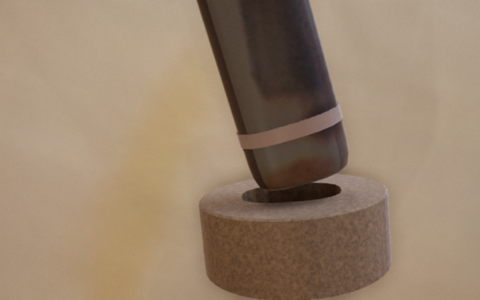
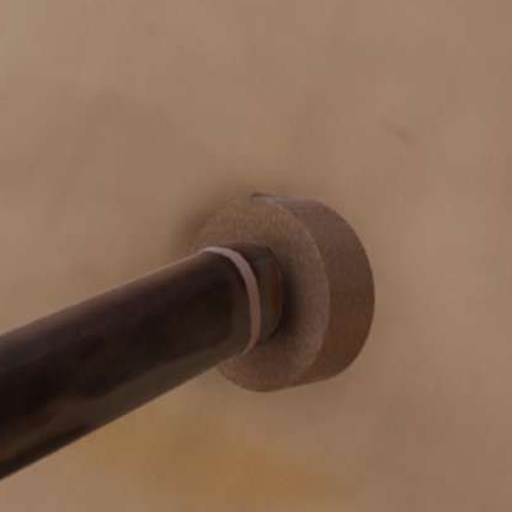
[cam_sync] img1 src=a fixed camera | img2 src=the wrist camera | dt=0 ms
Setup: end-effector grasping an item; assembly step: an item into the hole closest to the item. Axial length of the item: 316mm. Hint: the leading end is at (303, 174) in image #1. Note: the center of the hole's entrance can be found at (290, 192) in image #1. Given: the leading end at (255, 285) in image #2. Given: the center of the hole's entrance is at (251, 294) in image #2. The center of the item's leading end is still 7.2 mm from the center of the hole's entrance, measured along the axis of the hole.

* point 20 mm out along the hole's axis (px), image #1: (286, 132)
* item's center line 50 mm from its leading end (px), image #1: (257, 16)
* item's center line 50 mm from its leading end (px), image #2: (147, 337)
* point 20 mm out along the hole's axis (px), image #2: (207, 298)
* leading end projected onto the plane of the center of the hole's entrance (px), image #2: (271, 284)
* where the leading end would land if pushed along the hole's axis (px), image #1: (305, 197)
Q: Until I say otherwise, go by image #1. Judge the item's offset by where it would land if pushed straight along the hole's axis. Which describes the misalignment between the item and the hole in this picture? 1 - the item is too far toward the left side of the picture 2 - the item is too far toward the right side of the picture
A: 2
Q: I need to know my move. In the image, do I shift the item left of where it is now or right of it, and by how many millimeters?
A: Left of it, 4.5 mm
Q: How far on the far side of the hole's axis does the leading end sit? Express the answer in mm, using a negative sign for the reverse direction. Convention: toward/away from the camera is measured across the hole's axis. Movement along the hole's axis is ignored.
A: -7.8
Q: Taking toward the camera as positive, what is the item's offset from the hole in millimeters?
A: 7.8 mm
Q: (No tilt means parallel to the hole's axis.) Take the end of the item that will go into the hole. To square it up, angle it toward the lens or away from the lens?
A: Toward the lens
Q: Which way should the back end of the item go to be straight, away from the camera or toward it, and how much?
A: Away from the camera, 7 degrees.
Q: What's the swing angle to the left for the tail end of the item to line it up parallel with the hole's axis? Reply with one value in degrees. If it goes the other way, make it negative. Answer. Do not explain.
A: -12
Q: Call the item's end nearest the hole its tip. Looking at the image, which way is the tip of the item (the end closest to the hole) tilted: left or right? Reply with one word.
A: right
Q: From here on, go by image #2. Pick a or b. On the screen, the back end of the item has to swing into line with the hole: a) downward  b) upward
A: b
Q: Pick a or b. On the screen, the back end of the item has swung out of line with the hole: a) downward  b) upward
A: a
